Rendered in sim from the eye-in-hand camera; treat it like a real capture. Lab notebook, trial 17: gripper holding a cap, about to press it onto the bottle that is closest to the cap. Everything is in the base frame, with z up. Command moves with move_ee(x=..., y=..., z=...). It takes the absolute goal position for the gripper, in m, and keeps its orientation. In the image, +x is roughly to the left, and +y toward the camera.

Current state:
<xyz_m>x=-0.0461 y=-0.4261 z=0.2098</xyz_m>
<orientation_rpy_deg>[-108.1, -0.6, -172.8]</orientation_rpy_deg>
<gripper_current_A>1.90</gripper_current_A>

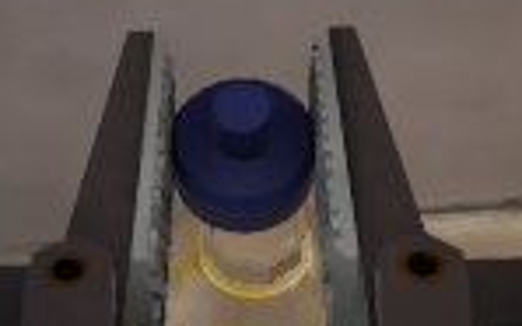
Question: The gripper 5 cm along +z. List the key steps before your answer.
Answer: Now at x=-0.0461 y=-0.4261 z=0.2098
Move by x=0.0000 y=0.0000 z=0.0500
x: -0.0461 + 0.0000 = -0.0461
y: -0.4261 + 0.0000 = -0.4261
z: 0.2098 + 0.0500 = 0.2598
So: move_ee(x=-0.0461, y=-0.4261, z=0.2598)
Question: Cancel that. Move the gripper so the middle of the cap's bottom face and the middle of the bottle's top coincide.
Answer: move_ee(x=-0.0486, y=-0.4234, z=0.1950)
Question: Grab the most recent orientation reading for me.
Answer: [-108.1, -0.6, -172.8]
